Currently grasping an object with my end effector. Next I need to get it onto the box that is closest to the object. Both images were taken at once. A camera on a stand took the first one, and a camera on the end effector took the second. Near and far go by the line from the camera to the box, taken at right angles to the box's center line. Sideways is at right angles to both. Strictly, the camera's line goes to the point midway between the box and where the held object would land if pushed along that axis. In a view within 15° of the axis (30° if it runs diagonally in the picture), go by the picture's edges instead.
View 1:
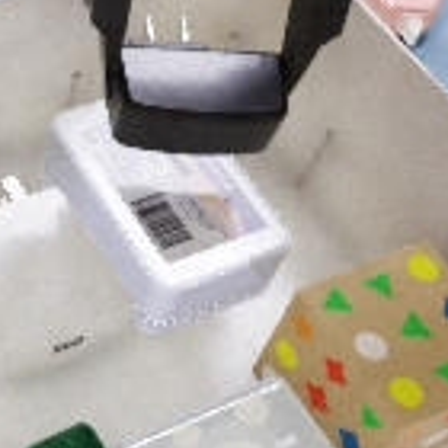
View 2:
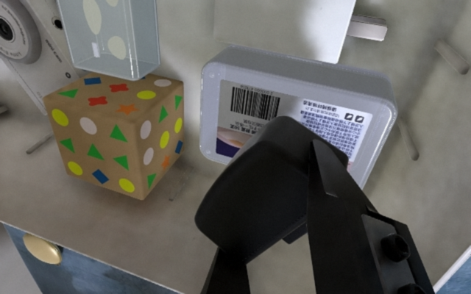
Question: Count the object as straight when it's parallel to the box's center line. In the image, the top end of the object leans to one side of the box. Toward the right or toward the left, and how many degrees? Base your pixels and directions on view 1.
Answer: Toward the right, 2°

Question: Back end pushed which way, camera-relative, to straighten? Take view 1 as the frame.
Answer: Away from the camera.
